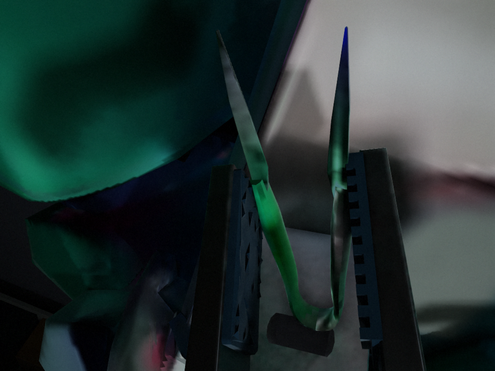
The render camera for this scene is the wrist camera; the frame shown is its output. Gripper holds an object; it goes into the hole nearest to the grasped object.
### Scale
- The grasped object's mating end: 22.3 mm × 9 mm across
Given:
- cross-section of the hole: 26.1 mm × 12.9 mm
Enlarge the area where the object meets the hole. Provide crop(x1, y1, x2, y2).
crop(230, 171, 430, 371)
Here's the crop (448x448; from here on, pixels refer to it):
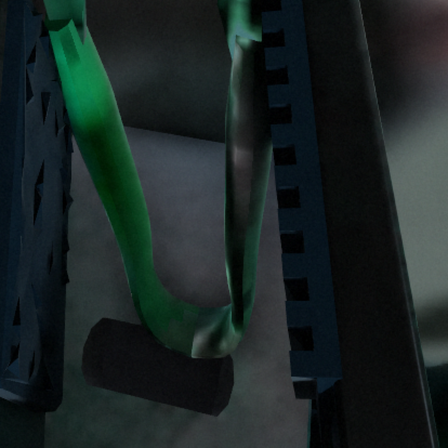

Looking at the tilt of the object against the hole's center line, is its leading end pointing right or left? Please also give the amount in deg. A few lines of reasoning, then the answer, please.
Leading end at [198, 335]
50 mm back along its center line: [173, 158]
If it were straight, that would be at [226, 152]
The difference has a component of 52.4 px left
At about 7.61 px/mm, that's 52.4 / 7.61 = 6.9 mm
Its back end leans asin(6.9 / 50) = 8° that way, so its leading end points right
=> Right, 8°

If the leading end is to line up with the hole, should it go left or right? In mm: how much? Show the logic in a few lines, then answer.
Leading end at [198, 335], hole at [157, 364]
Gap along the axis ≈ 1.9 mm
Pushed straight in, it lands at [197, 341]
Its miss has a component of 36.8 px right
Scale that way ≈ 5.89 px/mm
Offset = 36.8 / 5.89 = 6.2 mm
=> Left, 6.2 mm

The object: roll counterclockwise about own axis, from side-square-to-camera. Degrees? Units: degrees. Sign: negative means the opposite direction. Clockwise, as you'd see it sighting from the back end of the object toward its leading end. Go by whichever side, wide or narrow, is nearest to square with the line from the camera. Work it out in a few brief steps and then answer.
Across its leading end, its midline runs from [174, 331] to [222, 340]
Square to the camera, that would run from [174, 337] to [222, 333]
So it's rolled about 17° clockwise
=> -17

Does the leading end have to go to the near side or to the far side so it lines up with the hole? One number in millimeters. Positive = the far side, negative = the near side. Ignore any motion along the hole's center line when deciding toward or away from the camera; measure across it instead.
-5.6

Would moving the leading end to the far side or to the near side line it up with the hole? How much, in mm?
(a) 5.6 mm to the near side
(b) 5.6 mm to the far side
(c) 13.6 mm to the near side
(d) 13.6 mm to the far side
a

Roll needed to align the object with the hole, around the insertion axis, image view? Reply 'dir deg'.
ccw 2

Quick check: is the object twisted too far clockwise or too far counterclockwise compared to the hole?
clockwise

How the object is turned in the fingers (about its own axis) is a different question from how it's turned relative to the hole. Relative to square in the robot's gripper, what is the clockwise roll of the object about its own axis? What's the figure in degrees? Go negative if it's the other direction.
9

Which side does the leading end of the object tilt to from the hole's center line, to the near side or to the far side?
Far side

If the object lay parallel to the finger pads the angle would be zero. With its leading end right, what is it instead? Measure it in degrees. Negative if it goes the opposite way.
-3
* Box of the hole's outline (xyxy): [81, 319, 234, 413]
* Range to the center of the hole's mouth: 15.8 cm
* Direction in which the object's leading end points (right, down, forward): [0.19, 0.72, 0.67]
